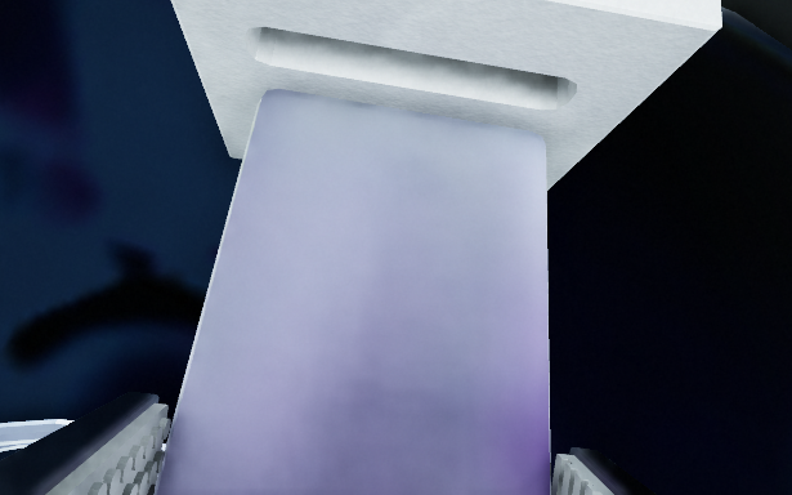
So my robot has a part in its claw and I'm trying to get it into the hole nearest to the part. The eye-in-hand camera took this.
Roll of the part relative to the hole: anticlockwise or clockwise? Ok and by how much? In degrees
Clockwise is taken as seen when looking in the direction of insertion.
0 degrees
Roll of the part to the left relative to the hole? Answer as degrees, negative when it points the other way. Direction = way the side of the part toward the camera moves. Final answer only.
0
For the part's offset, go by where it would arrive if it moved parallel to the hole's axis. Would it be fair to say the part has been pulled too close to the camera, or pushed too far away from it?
pushed
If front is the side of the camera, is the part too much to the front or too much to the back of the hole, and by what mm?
Too much to the back, 18.2 mm.
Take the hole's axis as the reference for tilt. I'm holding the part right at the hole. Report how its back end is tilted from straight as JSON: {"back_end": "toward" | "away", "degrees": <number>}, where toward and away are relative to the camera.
{"back_end": "toward", "degrees": 11}
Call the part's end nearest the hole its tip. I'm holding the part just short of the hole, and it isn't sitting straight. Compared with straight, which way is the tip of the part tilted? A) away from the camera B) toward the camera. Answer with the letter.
A
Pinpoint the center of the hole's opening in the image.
x=413, y=71
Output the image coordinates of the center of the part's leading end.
x=405, y=119
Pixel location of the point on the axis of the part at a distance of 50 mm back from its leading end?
x=379, y=337
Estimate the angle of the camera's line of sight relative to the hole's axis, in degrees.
58 degrees
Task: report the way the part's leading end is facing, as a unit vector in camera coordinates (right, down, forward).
[0.10, -0.89, 0.45]
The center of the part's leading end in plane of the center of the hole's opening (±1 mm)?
yes
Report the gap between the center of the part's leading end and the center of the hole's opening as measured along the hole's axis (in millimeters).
0.9 mm
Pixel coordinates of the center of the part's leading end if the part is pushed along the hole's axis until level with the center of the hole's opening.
x=405, y=116
